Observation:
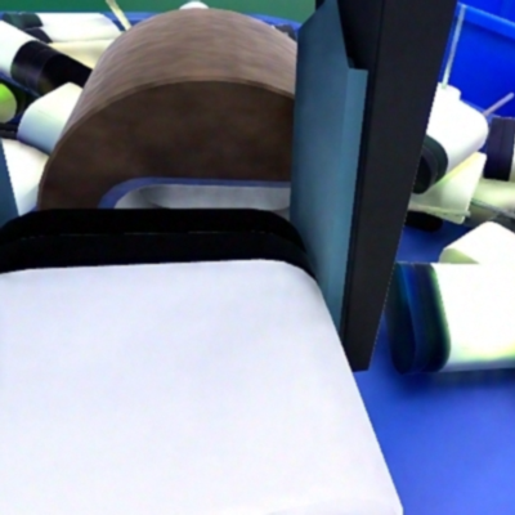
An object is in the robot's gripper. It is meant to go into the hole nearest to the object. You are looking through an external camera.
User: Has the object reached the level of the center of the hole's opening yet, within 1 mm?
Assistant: no
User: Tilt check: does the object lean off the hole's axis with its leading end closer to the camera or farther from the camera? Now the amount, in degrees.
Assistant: farther, 5.5°
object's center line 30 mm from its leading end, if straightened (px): (145, 463)
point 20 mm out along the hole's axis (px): (231, 302)
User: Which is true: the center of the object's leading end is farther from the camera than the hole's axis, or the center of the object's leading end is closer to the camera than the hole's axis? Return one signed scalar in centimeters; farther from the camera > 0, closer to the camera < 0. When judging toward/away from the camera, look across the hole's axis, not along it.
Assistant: -1.1
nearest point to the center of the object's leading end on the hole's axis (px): (233, 326)
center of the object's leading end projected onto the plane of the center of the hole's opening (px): (173, 182)
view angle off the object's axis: 33.5°
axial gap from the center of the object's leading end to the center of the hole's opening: 2.6 cm
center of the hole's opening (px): (228, 234)
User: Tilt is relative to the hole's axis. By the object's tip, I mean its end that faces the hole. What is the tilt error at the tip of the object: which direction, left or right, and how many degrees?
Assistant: Left, 2.2°
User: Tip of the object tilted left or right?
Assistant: Left
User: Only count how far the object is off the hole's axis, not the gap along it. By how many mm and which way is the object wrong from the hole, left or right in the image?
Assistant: 10 mm left
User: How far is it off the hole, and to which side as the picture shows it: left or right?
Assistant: 10 mm to the left
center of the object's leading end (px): (164, 272)
